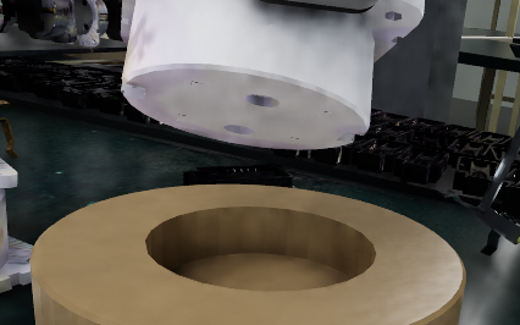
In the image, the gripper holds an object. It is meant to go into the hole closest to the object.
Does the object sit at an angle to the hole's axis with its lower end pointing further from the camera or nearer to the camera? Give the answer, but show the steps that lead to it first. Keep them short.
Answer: If it were straight, the object would be seen about 79° from end-on
It's seen about 107° from end-on
Its top leans 107 - 79 = 28° further from the camera, so its lower end points nearer to the camera
So: Nearer
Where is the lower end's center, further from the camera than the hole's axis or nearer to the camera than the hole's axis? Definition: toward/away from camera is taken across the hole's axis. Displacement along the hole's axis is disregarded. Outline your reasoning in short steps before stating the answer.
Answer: Lower end at (249, 117), hole at (265, 242)
Gap along the axis ≈ 23.7 mm
Pushed straight in, it lands at (244, 244)
Its miss has a component of 2.6 px nearer to the camera
Scale that way ≈ 1.96 px/mm
Offset = 2.6 / 1.96 = 1.3 mm
So: Nearer
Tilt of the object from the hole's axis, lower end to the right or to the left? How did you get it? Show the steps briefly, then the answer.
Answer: Lower end at (249, 117)
10 mm back along its center line: (256, 61)
If it were straight, that would be at (252, 57)
The difference has a component of 3.7 px to the right
At about 6.03 px/mm, that's 3.7 / 6.03 = 0.6 mm
Its top leans asin(0.6 / 10) = 3° that way, so its lower end points to the left
So: Left
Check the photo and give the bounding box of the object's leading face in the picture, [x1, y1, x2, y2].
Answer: [120, 67, 368, 150]
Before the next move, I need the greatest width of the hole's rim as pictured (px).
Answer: 229
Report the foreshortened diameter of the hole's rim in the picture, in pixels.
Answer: 84
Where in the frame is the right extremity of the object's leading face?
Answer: (367, 134)
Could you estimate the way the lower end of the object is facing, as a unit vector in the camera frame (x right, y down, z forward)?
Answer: [-0.08, 0.99, -0.11]
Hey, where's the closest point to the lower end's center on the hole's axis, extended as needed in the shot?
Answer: (272, 117)
